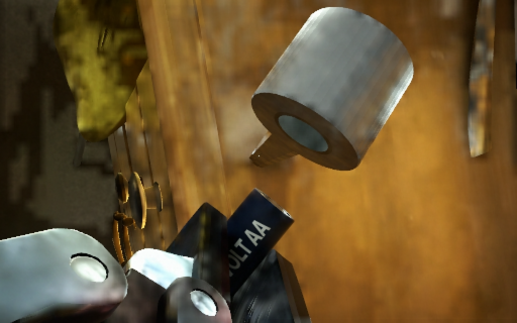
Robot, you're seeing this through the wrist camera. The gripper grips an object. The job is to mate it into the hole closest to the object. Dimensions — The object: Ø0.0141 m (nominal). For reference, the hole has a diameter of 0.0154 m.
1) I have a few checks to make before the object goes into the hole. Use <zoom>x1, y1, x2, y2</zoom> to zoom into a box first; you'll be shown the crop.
<zoom>200, 60, 410, 270</zoom>
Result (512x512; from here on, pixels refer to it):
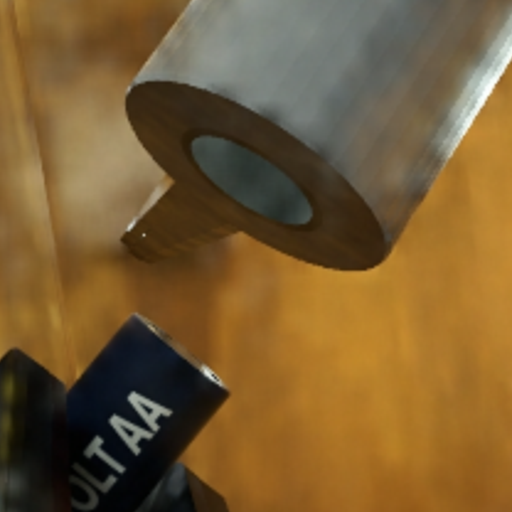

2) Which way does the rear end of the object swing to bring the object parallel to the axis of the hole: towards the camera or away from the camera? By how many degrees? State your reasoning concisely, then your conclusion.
If it were straight, the object would be seen about 79° from end-on
It's seen about 94° from end-on
Its rear end leans 94 - 79 = 15° away from the camera, so its leading end points towards the camera
Final answer: towards, 15 deg

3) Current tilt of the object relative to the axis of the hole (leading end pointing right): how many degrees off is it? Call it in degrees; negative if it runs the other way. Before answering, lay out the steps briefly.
Leading end at (184,350)
10 mm back along its center line: (126,420)
If it were straight, that would be at (133,426)
The difference has a component of 8.9 px left
At about 9.22 px/mm, that's 8.9 / 9.22 = 1.0 mm
Its rear end leans asin(1.0 / 10) = 6° that way, so its leading end points right
Final answer: 6

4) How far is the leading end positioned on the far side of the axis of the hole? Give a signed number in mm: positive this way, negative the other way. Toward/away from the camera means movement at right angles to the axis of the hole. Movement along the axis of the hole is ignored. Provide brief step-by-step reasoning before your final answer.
Leading end at (184,350), hole at (250,181)
Gap along the axis ≈ 18.6 mm
Pushed straight in, it lands at (272,216)
Its miss has a component of 16.9 px away from the camera
Scale that way ≈ 3.1 px/mm
Offset = 16.9 / 3.1 = 5.5 mm
Final answer: 5.5

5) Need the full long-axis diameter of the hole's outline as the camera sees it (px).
141 px

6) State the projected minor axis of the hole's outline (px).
50 px

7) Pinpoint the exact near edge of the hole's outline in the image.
(264,158)

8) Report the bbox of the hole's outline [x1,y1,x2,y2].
[191, 136, 311, 224]

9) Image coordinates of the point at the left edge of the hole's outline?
(191,143)
